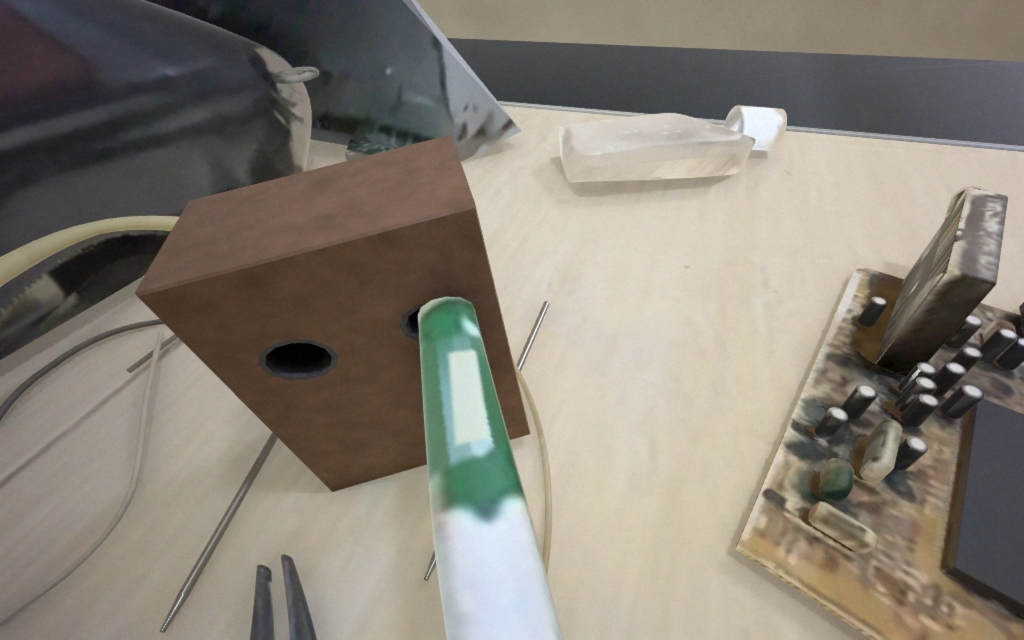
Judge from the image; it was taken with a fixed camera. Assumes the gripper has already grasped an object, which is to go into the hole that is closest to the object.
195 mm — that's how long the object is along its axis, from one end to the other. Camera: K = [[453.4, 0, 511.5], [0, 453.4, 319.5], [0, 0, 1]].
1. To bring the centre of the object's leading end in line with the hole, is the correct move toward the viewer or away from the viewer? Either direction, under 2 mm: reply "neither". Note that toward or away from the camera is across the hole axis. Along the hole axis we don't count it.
Away
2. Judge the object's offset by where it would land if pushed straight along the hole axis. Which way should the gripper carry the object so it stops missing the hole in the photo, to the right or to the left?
It should carry it to the left.
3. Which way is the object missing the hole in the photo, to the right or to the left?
It's missing it to the right.
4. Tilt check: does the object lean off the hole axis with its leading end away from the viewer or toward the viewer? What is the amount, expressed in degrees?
Toward, 7°
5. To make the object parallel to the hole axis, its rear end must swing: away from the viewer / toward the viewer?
Toward
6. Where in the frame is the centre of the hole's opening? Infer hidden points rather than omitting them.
[437, 322]
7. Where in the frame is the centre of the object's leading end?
[446, 312]
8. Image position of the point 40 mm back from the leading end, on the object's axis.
[484, 522]
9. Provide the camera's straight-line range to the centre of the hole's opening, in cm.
10.0 cm
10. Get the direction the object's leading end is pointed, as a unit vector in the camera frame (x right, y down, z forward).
[-0.22, -0.75, 0.62]
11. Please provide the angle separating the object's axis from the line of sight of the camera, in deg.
49°
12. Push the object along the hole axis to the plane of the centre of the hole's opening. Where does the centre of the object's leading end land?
[442, 290]
